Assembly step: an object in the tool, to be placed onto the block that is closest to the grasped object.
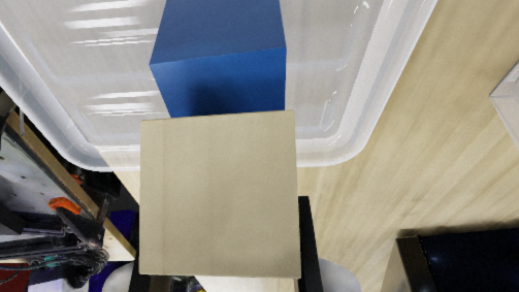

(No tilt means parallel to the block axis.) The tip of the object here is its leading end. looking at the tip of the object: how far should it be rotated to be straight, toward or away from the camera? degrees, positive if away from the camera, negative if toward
+28°
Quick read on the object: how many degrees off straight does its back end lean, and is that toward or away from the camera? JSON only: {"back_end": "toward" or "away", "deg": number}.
{"back_end": "away", "deg": 28}
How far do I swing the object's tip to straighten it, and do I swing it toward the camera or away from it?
28°, away from the camera
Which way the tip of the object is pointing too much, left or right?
It points too much to the left.
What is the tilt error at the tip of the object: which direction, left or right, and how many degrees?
Left, 3°
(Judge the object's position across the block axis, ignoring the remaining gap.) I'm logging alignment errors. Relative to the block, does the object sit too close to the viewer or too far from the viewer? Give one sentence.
It sits too close to the viewer.
